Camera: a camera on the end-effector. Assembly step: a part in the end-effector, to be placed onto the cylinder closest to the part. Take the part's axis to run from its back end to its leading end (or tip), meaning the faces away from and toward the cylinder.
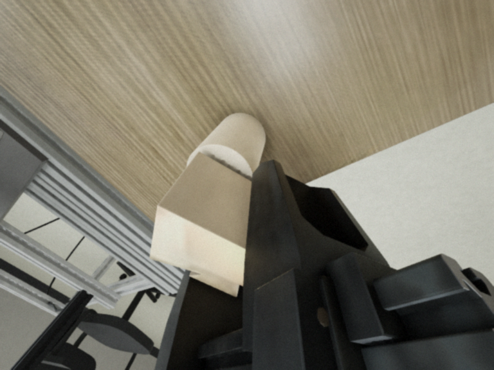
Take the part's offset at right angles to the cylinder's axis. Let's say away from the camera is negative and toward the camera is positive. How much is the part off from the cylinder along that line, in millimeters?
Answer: -6.3 mm

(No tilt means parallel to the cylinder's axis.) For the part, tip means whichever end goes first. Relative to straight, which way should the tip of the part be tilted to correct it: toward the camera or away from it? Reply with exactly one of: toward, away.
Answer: away

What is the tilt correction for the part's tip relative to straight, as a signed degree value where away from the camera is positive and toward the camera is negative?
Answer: +4°

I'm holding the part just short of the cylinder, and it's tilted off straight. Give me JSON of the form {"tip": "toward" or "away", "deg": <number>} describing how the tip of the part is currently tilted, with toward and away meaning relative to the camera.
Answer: {"tip": "toward", "deg": 4}

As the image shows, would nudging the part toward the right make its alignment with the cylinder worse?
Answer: Yes
